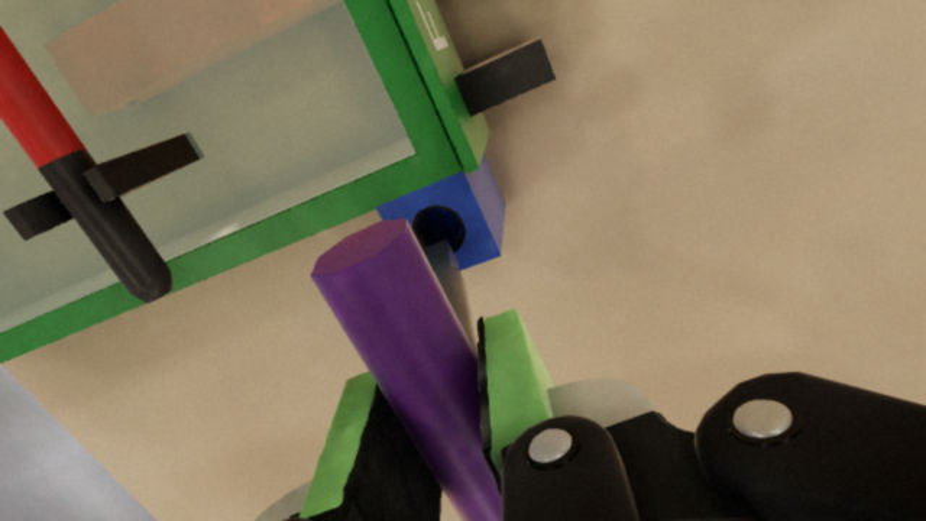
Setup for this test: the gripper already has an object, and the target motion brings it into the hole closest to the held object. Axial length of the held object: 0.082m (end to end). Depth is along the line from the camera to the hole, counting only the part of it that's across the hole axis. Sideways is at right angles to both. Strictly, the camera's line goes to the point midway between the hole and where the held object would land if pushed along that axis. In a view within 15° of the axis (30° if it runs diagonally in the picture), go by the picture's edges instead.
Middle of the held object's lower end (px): [439, 252]
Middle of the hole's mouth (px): [438, 231]
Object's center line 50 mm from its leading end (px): [447, 341]
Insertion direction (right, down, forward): [0.10, -0.40, 0.91]
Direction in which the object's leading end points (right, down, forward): [-0.07, -0.38, 0.92]
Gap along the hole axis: 2.5 mm
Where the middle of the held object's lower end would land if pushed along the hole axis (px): [440, 249]
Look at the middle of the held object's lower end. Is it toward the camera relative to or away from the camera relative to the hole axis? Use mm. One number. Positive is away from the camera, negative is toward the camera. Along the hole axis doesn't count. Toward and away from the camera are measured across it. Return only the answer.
5.0
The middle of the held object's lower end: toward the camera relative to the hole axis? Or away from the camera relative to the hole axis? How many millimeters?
Away, 5.0 mm
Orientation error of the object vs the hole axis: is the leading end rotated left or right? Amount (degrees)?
Left, 9 degrees
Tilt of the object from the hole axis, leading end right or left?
Left
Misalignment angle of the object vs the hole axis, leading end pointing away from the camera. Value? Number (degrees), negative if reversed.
5
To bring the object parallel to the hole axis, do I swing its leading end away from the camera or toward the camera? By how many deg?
Toward, 5 degrees
